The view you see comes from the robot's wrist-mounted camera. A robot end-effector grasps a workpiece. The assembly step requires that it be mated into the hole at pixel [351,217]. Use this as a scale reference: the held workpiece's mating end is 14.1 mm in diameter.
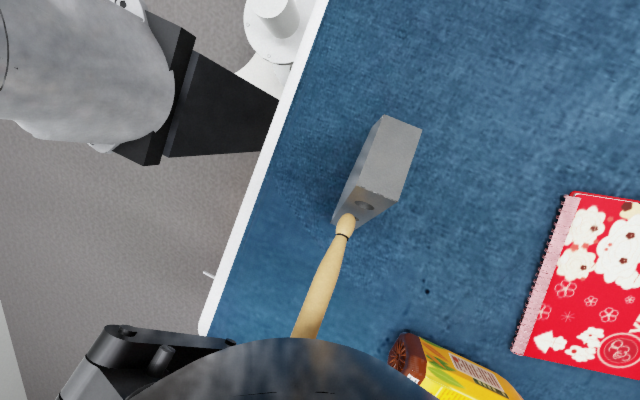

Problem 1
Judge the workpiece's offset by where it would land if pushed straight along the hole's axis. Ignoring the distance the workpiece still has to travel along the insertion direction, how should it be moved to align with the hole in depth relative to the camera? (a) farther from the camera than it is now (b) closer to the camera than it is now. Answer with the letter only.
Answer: a

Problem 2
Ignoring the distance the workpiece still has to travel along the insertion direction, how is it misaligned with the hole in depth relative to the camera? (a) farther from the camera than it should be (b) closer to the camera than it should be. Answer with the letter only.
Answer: b

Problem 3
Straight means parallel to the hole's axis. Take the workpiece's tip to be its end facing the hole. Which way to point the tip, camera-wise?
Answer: Toward the camera.

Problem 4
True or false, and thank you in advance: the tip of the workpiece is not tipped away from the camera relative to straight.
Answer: False

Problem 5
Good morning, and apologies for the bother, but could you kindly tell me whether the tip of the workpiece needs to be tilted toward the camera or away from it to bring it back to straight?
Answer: Toward
